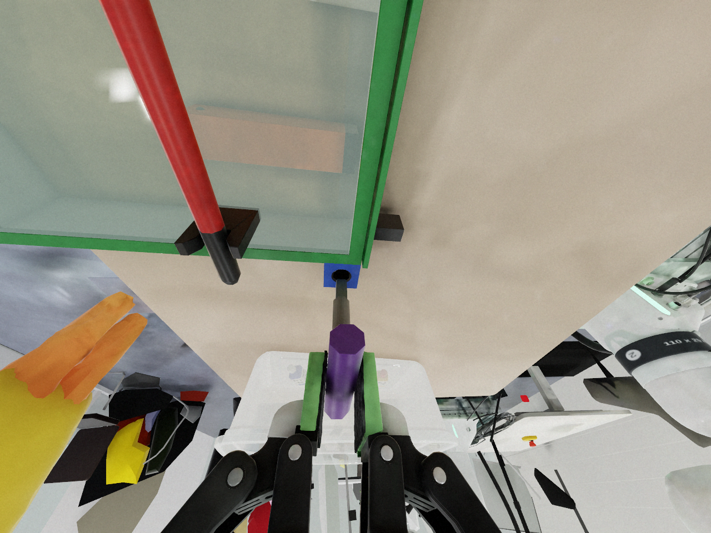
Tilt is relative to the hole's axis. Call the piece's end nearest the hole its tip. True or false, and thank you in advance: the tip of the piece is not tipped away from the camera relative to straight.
False
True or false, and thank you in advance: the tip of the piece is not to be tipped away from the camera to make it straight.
True
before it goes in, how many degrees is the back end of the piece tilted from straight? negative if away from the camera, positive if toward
+5.8°
